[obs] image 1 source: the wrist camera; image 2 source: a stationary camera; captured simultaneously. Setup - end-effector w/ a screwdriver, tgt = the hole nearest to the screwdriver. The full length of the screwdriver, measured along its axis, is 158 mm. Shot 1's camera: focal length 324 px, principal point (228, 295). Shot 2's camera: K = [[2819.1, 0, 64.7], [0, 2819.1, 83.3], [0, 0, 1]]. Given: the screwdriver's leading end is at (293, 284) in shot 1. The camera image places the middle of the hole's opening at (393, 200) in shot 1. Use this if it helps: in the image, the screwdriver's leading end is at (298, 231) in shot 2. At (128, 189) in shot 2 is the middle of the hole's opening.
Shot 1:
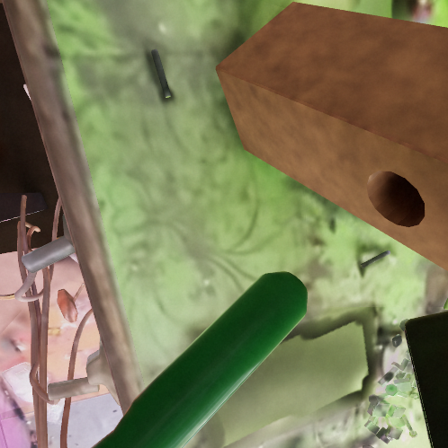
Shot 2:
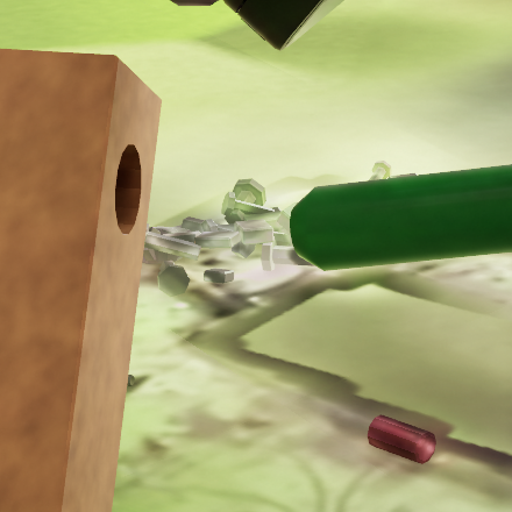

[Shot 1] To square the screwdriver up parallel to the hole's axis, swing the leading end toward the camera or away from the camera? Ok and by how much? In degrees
Toward, 13 degrees
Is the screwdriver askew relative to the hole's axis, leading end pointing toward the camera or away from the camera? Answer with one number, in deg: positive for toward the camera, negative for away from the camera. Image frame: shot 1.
-13
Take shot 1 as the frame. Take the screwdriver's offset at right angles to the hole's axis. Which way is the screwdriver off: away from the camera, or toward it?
away
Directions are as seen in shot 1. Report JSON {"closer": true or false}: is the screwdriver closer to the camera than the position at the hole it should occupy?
{"closer": false}
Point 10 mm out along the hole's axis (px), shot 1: (367, 224)
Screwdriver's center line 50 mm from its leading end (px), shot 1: (162, 415)
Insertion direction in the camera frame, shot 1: [0.75, -0.67, 0.05]
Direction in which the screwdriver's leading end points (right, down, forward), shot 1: [0.70, -0.66, 0.28]
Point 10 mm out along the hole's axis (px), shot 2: (177, 192)
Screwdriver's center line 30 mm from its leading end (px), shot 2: (443, 214)
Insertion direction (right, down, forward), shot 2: [-0.95, -0.06, 0.30]
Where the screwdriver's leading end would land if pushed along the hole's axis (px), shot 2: (134, 219)
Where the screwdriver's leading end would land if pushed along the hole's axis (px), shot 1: (378, 208)
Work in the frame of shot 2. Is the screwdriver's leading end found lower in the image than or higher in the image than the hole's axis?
Lower
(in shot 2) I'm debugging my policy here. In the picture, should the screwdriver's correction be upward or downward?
Upward
